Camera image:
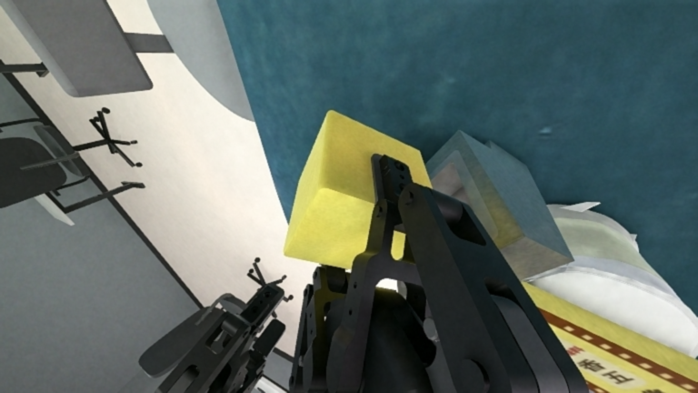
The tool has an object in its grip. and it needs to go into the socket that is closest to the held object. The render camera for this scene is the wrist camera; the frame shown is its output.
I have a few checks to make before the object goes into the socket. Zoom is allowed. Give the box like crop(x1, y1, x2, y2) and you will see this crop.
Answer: crop(230, 50, 560, 380)
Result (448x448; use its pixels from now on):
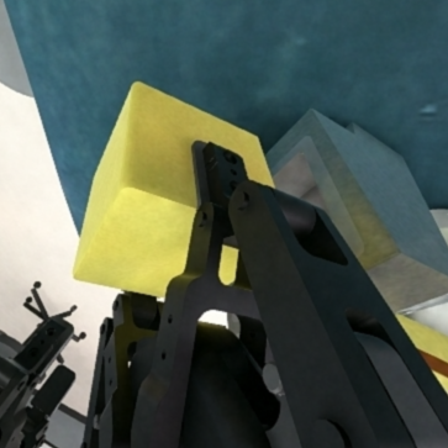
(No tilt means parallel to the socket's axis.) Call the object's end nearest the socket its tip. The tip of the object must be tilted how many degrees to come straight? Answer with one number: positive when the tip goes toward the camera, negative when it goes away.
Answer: +4°
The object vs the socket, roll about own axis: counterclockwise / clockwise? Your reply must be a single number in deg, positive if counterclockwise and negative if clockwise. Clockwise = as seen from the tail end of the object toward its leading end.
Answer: -1
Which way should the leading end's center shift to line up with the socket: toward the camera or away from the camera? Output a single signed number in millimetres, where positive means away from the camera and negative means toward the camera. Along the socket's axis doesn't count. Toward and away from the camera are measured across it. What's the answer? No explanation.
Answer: 8.8
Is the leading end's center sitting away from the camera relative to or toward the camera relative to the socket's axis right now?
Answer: toward
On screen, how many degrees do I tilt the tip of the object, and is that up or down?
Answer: 3°, down
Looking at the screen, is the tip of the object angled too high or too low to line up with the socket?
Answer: Too high
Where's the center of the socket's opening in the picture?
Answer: (270, 227)
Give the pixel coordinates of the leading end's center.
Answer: (228, 221)
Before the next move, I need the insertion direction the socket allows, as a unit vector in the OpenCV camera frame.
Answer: [0.89, 0.38, 0.27]
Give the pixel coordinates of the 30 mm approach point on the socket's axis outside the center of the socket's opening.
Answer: (230, 209)
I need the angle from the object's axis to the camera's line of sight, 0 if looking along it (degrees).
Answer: 56°
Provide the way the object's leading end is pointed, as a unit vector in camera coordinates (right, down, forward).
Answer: [0.89, 0.31, 0.34]
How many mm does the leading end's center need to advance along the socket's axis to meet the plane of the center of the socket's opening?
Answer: 32.9 mm
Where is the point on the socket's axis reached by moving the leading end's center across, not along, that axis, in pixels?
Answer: (226, 207)
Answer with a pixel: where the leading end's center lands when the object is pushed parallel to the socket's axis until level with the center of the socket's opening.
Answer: (275, 241)
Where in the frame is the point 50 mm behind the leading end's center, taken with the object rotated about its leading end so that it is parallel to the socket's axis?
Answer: (148, 186)
